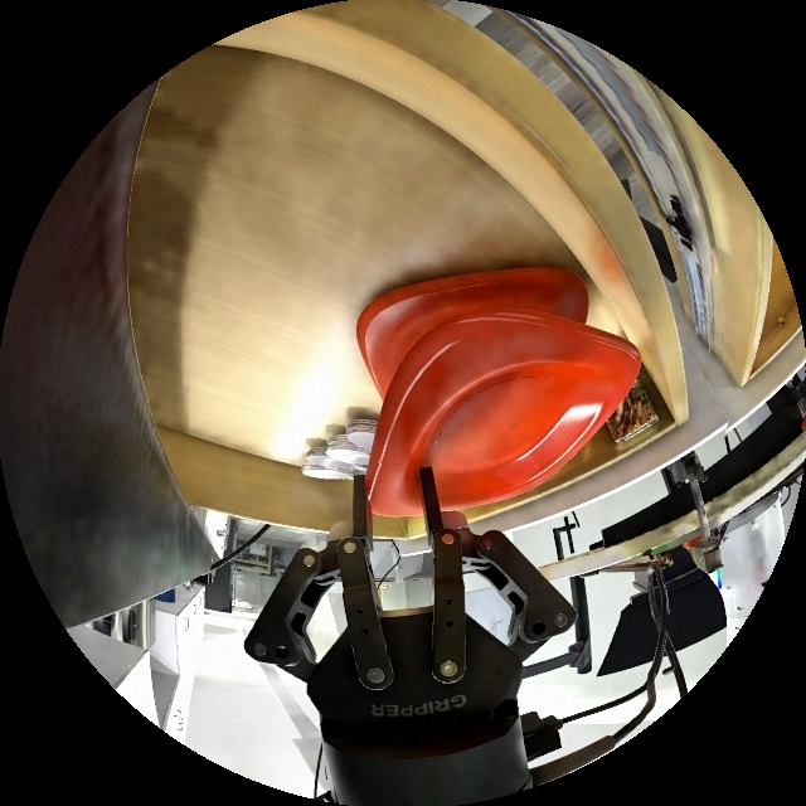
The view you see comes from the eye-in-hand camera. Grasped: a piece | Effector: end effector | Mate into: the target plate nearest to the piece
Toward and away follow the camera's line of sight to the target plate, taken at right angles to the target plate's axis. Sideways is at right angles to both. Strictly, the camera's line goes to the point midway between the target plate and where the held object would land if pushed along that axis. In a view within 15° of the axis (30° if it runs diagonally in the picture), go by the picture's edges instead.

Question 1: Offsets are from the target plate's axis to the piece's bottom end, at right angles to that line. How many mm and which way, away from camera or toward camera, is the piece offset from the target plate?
17.9 mm toward the camera.
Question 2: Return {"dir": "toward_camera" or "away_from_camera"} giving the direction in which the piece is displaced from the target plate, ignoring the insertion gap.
{"dir": "toward_camera"}
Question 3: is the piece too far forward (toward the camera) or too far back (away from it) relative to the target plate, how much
too far forward, 17.9 mm
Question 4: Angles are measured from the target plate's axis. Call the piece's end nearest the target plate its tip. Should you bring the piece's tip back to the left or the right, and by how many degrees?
The right, 11°
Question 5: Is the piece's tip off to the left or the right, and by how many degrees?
The left, 11°
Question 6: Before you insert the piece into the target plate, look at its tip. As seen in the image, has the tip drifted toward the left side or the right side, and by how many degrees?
The left side, 11 degrees
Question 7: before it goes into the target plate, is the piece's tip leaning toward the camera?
no
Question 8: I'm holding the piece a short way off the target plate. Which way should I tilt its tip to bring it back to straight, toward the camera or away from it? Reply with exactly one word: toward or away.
toward
